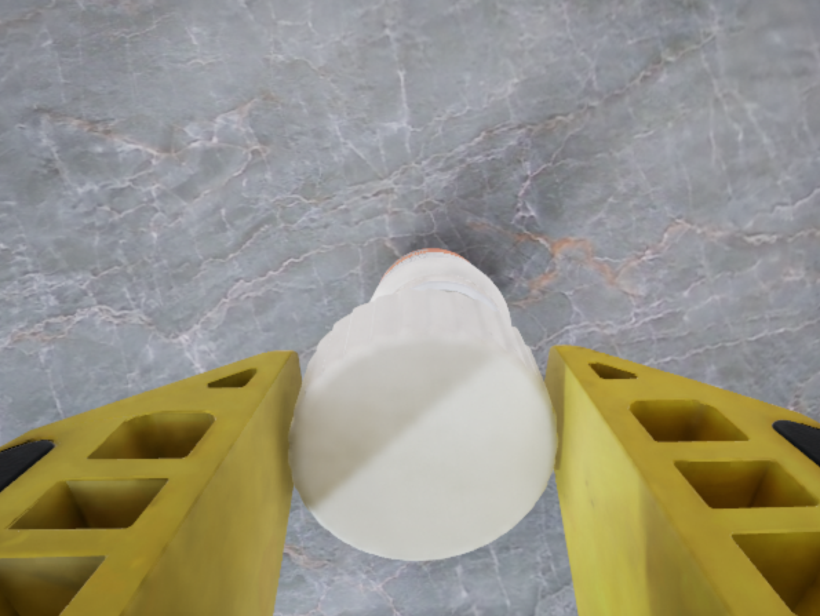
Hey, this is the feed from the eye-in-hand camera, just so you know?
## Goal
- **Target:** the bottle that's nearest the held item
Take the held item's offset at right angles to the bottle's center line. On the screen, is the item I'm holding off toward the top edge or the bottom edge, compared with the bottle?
top
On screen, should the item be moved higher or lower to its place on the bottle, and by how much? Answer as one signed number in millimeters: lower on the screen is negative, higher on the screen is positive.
-1.7 mm
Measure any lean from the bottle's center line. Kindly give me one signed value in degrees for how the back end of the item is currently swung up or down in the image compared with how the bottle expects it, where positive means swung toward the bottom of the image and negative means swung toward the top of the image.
+15°
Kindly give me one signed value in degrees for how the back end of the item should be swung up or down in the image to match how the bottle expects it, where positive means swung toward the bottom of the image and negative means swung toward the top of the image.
-15°
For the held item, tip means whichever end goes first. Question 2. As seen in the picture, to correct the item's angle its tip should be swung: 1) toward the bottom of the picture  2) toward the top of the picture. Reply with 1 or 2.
1
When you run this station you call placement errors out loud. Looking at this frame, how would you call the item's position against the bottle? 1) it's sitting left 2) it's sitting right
1
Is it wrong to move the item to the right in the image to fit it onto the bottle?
No
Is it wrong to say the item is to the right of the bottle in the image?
Yes
